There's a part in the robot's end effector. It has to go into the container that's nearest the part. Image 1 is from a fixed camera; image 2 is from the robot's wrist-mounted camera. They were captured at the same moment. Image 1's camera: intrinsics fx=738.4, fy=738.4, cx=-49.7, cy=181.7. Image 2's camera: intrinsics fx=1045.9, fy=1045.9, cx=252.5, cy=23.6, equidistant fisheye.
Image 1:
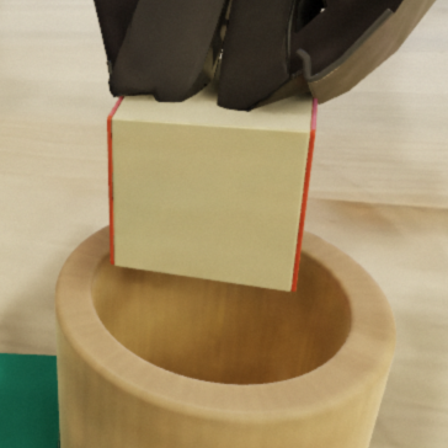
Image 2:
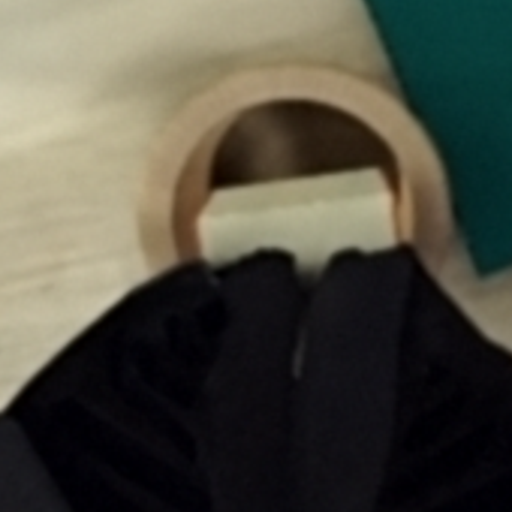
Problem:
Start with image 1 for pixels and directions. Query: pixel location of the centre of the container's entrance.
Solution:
(215, 291)

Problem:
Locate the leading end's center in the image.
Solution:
(209, 233)

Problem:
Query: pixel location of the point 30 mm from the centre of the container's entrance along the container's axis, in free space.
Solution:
(229, 148)

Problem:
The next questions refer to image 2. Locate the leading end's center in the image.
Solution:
(307, 259)

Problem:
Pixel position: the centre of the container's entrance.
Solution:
(292, 219)

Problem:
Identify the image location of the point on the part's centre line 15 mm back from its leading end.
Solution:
(307, 279)

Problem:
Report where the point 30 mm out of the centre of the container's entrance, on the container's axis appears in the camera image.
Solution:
(281, 248)

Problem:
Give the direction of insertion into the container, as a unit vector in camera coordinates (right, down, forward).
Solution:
[0.09, 0.03, 1.00]

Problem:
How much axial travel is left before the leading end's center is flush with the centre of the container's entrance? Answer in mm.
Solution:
8 mm

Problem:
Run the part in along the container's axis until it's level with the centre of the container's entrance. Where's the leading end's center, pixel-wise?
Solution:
(309, 250)

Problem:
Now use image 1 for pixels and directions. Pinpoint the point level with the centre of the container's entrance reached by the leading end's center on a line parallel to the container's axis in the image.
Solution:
(206, 269)

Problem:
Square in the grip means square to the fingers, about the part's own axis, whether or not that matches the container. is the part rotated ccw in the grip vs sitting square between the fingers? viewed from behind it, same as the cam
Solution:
yes

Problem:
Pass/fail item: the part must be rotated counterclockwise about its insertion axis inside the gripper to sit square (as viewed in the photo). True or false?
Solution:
False

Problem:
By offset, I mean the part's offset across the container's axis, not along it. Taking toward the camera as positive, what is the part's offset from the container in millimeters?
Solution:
-6 mm

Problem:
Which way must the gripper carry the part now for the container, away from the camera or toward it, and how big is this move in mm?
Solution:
Toward the camera, 6 mm.

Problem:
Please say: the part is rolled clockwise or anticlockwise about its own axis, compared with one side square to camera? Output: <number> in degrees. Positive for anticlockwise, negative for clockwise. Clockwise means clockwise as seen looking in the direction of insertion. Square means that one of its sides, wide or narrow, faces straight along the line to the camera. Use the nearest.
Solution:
-5.9

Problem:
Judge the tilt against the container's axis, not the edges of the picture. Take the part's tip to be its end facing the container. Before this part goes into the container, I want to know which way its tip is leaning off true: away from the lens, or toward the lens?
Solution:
Toward the lens

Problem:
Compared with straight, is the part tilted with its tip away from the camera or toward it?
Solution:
It's tilted with its tip toward the camera.

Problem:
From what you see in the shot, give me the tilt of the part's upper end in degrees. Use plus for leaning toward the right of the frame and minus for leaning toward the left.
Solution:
-1.8°

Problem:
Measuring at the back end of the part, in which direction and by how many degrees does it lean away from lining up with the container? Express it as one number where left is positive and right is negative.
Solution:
+1.8°
